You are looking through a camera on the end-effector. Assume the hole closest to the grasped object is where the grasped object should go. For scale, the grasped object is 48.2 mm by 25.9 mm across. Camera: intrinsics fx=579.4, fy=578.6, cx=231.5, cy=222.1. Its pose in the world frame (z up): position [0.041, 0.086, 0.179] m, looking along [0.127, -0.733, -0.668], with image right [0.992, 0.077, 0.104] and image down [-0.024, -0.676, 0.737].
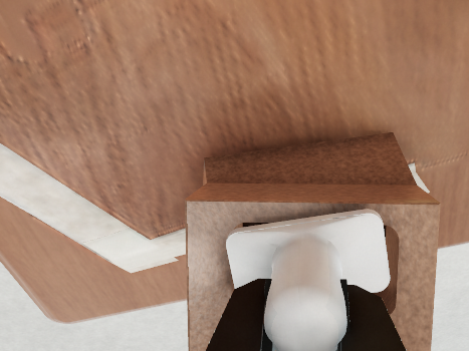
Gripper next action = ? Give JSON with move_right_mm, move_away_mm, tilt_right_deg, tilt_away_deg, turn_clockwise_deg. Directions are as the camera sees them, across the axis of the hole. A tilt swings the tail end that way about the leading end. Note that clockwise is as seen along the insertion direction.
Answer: {"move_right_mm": 1.9, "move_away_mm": 5.1, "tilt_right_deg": 0, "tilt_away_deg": -5, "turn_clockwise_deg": 10}
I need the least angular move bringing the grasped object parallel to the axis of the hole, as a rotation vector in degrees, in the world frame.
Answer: [-5, -1, -1]
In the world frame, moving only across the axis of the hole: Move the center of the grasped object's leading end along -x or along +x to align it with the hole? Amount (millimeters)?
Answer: +x, 2 mm
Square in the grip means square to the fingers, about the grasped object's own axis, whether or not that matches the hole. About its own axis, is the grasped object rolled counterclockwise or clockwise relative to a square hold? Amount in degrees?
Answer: counterclockwise, 10 degrees
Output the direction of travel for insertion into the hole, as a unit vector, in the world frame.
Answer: [0.26, -0.57, -0.78]
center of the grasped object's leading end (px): [307, 256]
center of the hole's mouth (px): [312, 270]
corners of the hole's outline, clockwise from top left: [230, 222], [400, 225], [395, 318], [231, 312]
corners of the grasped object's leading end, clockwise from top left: [225, 228], [379, 205], [389, 284], [240, 303]
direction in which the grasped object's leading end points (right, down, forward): [0.13, -0.28, 0.95]
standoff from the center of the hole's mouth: 2 mm
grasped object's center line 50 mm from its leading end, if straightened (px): [305, 311]
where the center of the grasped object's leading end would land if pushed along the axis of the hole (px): [307, 254]
